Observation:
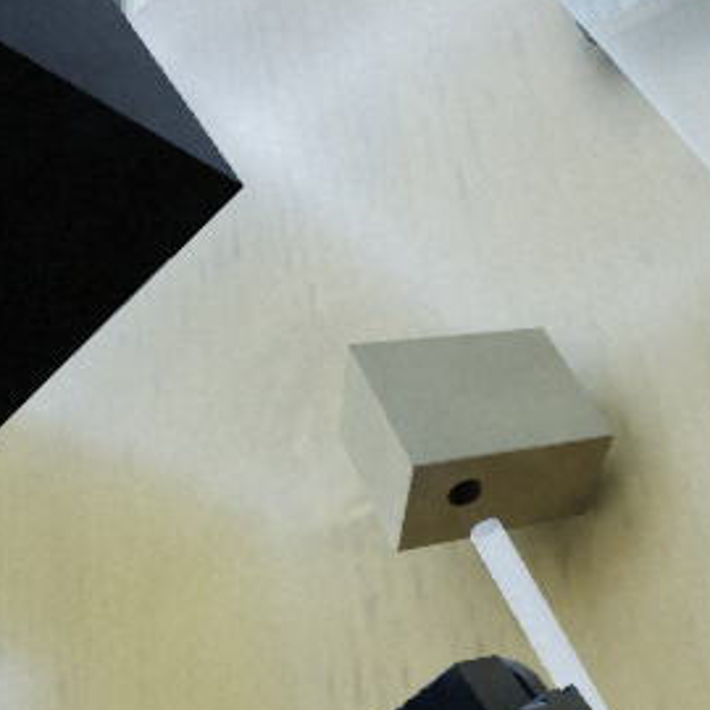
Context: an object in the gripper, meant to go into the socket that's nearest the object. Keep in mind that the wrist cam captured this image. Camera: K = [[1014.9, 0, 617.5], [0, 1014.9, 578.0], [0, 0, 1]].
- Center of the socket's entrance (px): (465, 492)
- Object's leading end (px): (485, 529)
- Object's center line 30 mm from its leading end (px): (553, 648)
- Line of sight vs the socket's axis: 53°
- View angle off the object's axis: 60°
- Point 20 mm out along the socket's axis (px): (504, 562)
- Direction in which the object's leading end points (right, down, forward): [-0.49, -0.77, 0.40]
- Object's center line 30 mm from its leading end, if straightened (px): (549, 645)
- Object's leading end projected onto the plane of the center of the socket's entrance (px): (457, 479)
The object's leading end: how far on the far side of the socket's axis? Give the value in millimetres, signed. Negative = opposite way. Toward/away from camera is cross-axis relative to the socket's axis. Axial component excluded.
-5
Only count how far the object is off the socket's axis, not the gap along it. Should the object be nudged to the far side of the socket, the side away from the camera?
Yes
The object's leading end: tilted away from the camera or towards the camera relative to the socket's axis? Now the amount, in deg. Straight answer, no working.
Towards, 4°
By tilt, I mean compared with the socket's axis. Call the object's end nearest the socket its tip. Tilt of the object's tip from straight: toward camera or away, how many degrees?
Toward, 4°
